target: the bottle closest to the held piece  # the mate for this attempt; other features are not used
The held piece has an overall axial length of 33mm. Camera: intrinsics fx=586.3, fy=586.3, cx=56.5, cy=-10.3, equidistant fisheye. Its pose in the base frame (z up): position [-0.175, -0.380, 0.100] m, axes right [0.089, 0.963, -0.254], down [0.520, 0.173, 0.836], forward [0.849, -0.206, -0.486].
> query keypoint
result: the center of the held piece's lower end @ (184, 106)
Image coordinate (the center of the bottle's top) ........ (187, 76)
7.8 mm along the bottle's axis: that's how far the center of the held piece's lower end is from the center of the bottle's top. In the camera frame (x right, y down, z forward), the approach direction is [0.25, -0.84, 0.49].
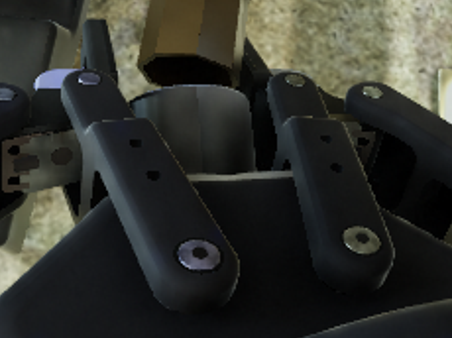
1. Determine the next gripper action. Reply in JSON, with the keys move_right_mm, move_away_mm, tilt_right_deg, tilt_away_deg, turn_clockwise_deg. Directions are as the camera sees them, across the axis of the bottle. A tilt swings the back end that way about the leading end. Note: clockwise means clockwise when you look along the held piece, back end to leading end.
{"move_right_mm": -0.5, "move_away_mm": 0.0, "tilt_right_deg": -14, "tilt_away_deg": -1, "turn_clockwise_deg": 0}

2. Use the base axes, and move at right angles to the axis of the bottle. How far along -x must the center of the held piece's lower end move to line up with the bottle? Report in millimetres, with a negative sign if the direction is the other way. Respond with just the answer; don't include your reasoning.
-0.1

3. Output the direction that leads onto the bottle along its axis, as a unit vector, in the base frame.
[0.00, 0.00, -1.00]

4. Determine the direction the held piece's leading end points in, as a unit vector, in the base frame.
[-0.01, -0.24, -0.97]
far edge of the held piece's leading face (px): (180, 125)
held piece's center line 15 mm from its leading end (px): (188, 167)
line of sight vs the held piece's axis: 71°
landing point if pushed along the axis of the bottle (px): (189, 76)
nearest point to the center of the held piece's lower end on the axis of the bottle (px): (182, 105)
